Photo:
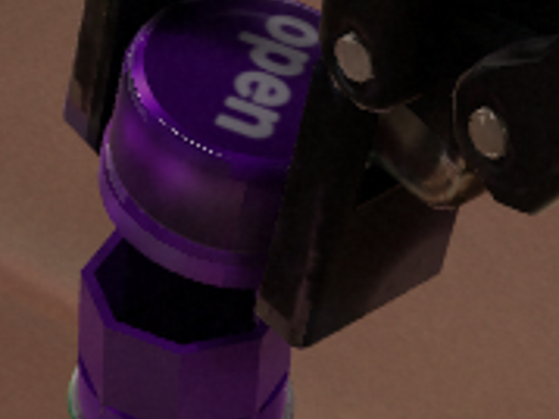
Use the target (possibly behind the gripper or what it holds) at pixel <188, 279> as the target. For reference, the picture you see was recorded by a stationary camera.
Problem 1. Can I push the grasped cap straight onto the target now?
Not yet. Tilt the grasped cap's top 6.4° left and 5.8° farther from the camera, pivoting on its lower end. Shift the grasped cap 4.1 mm left. Then push it straight on.
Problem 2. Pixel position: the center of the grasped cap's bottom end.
(231,188)
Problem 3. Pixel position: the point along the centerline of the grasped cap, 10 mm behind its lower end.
(247,123)
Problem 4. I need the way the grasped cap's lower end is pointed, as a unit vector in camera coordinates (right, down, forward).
[-0.21, 0.70, 0.68]
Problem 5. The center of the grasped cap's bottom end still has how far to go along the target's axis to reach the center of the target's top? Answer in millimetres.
13.2 mm
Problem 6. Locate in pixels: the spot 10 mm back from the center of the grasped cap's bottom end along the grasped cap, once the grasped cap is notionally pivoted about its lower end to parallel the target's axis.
(237,116)
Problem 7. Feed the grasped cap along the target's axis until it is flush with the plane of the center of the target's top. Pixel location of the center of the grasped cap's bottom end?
(225,279)
